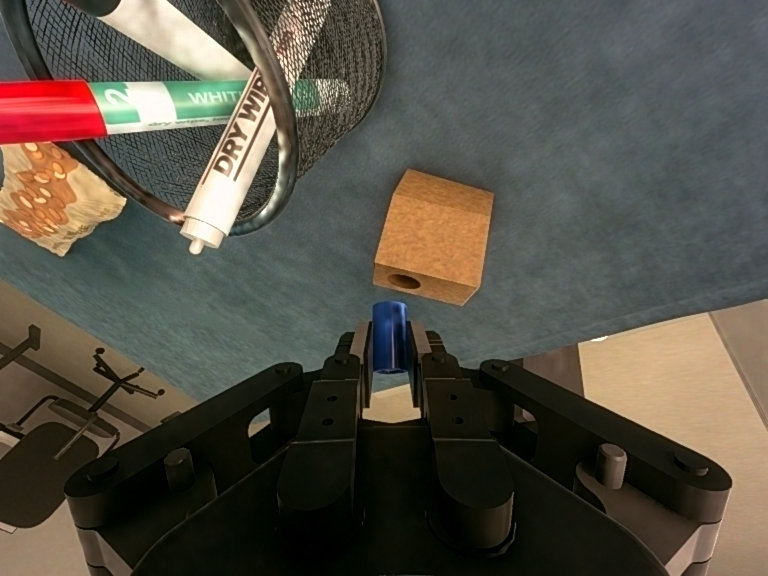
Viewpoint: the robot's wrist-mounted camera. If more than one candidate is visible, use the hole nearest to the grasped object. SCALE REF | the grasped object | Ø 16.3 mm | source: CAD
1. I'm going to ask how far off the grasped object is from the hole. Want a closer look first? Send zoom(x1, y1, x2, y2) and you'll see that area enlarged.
zoom(310, 220, 470, 380)
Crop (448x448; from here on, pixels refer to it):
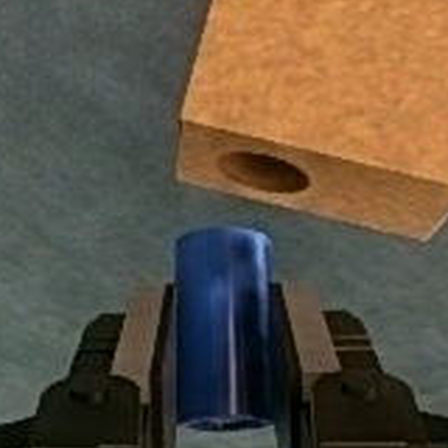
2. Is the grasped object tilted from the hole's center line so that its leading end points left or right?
left
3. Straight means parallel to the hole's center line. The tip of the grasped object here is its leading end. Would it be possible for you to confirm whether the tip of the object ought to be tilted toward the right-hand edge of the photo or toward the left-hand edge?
It ought to be tilted toward the right-hand edge.
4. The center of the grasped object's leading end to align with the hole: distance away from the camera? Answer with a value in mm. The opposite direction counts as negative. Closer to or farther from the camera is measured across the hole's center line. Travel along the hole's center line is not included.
5.8
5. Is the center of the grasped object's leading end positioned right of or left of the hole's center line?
left
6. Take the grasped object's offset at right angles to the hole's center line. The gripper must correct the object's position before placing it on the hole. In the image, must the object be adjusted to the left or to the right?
To the right
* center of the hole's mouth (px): [262, 173]
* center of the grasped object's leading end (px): [221, 242]
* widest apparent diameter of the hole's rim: 97 px
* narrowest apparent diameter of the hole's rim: 36 px
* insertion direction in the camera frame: [0.24, -0.91, 0.34]
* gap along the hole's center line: 16.2 mm
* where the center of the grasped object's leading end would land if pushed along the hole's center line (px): [242, 156]
